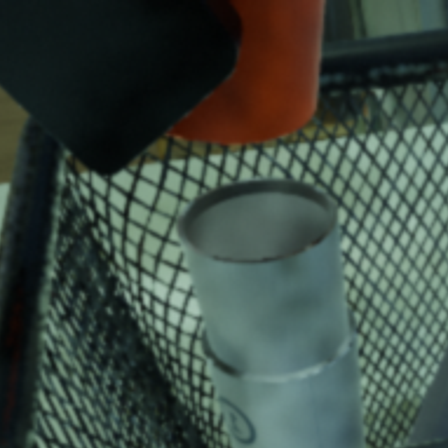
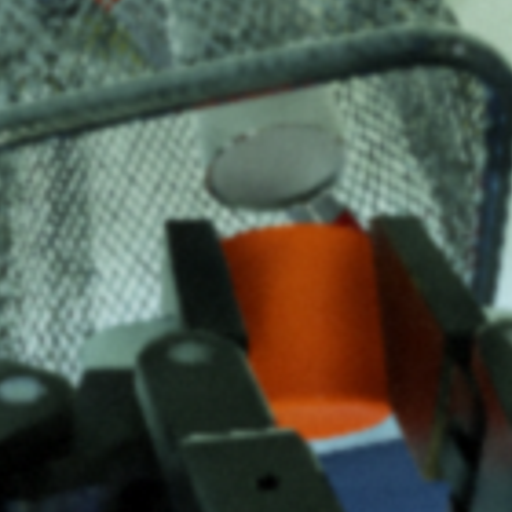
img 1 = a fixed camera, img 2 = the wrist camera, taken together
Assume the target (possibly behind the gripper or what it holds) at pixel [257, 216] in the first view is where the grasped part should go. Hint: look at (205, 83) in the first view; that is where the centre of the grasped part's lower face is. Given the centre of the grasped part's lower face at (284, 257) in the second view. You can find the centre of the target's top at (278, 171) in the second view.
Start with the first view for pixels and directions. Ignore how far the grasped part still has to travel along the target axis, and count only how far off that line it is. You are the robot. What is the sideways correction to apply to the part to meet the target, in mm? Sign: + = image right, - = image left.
+3 mm

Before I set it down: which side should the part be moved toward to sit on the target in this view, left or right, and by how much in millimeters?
Right, 3 millimeters

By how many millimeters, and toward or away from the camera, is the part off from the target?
2 mm toward the camera.

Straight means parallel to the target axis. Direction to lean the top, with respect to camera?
Away from the camera.

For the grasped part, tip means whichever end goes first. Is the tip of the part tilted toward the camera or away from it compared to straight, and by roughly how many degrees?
Away from the camera, 6°

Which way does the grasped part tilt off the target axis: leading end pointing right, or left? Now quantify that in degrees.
Left, 12°

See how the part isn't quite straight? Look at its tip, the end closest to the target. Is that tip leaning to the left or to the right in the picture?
Left
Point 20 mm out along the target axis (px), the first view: (226, 53)
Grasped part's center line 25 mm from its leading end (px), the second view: (300, 423)
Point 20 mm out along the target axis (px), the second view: (302, 278)
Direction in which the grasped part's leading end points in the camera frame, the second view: [-0.03, -0.95, 0.32]
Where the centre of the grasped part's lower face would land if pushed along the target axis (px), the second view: (263, 161)
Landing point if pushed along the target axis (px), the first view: (237, 227)

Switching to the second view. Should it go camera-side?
No.
